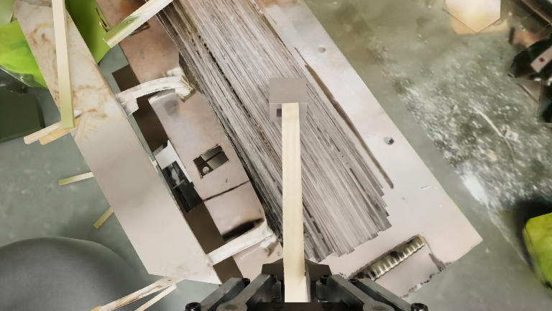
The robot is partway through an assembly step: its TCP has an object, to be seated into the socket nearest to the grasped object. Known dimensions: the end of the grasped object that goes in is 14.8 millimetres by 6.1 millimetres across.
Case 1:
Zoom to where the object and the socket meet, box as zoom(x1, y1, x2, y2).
zoom(240, 60, 340, 160)
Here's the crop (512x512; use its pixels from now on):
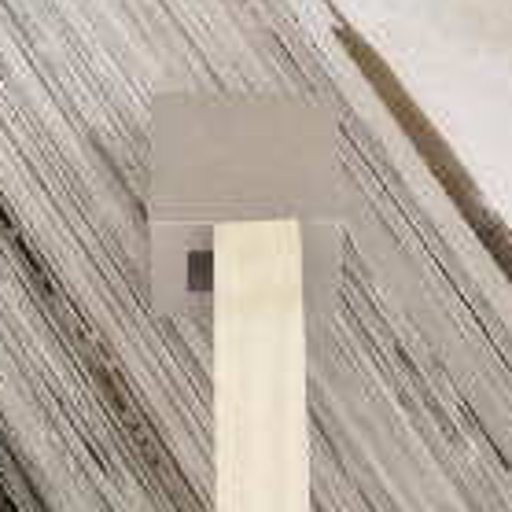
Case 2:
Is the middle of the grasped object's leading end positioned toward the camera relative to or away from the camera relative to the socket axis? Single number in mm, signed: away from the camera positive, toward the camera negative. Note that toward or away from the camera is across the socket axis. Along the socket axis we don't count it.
-12.2
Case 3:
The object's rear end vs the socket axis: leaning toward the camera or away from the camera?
Away
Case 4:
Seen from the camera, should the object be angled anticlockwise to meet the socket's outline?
No
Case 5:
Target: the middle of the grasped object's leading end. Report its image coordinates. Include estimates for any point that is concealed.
(257, 231)
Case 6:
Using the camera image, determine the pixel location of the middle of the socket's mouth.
(238, 271)
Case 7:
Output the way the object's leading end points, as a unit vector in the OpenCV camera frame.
[0.00, -0.90, 0.43]
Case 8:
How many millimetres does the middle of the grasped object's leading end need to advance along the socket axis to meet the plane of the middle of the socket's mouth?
2.9 mm
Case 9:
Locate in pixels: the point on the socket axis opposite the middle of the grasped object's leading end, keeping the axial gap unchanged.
(239, 283)
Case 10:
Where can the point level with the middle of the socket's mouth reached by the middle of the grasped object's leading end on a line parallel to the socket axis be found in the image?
(256, 219)
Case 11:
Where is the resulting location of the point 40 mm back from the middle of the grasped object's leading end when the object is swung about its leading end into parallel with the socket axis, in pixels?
(263, 411)
